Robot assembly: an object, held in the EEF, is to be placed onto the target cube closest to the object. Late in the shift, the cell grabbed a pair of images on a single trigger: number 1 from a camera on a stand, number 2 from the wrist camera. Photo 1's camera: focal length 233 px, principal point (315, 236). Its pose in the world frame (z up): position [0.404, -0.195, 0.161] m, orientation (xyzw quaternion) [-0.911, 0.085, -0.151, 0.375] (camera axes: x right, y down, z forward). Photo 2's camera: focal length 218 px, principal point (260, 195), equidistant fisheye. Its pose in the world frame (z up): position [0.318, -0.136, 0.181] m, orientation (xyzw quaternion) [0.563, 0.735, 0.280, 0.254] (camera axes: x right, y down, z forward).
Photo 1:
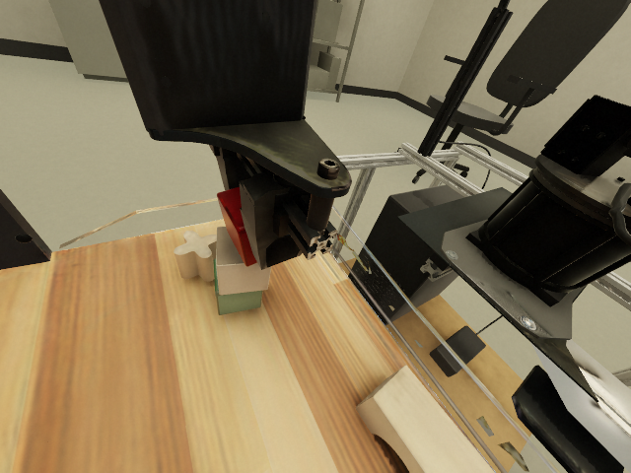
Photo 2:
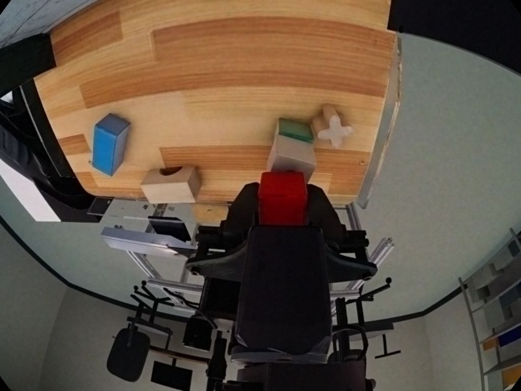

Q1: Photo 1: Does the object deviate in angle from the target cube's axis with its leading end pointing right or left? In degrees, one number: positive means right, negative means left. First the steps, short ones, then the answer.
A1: Leading end at (262, 239)
10 mm back along its center line: (260, 227)
If it were straight, that would be at (263, 226)
The difference has a component of 2.7 px left
At about 1.91 px/mm, that's 2.7 / 1.91 = 1.4 mm
Its back end leans asin(1.4 / 10) = 8° that way, so its leading end points right
Answer: +8
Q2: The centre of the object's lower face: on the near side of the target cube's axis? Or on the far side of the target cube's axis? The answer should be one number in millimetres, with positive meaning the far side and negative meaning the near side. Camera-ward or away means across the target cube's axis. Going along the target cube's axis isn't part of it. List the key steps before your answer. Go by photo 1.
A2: Photo 1: leading end at (262, 239), target cube at (243, 242)
Photo 2: leading end at (282, 189), target cube at (290, 175)
Let g be the gap along the axis, d the offset away from photo 1's camera, and s the offset to the right in photo 1
s ≈ 10.1 mm
In photo 1 it looks 2.1 mm out along the axis: 0.69 g + 0.72 d - 0.04 s = 2.1
In photo 2 it looks -6.4 mm across the axis (right is positive): 0.87 d - 0.48 s = -6.4
Solving: g = 5.5 mm, d = -1.8 mm
Answer: -1.8
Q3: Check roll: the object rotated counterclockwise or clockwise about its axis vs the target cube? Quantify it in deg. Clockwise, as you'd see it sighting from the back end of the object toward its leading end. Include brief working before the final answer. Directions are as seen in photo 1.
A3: Across its leading end, its midline runs from (236, 249) to (285, 230)
Matched to the target cube, that would run from (234, 243) to (288, 235)
So it's rolled about 17° counterclockwise
Answer: Counterclockwise, 17 deg
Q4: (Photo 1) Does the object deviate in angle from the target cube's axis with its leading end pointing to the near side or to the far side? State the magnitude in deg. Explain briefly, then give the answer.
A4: If it were straight, the object would be seen about 45° from end-on
It's seen about 40° from end-on
Its back end leans 45 - 40 = 5° to the near side, so its leading end points to the far side
Answer: Far side, 5 deg
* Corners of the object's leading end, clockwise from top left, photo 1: (227, 231), (274, 214), (297, 246), (246, 269)
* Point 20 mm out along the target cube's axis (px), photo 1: (243, 216)
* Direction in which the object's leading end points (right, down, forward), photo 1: [-0.09, 0.65, 0.75]
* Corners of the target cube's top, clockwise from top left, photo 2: (276, 153), (317, 164), (302, 194), (265, 185)
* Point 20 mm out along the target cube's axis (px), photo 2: (291, 194)
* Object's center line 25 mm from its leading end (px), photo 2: (282, 210)
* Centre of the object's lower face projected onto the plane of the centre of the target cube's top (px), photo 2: (282, 184)
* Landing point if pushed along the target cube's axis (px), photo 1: (261, 245)
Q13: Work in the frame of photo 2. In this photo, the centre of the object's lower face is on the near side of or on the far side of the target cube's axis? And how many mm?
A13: Far side, 8.2 mm
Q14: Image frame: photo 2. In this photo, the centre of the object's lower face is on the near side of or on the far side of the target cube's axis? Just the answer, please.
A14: Far side
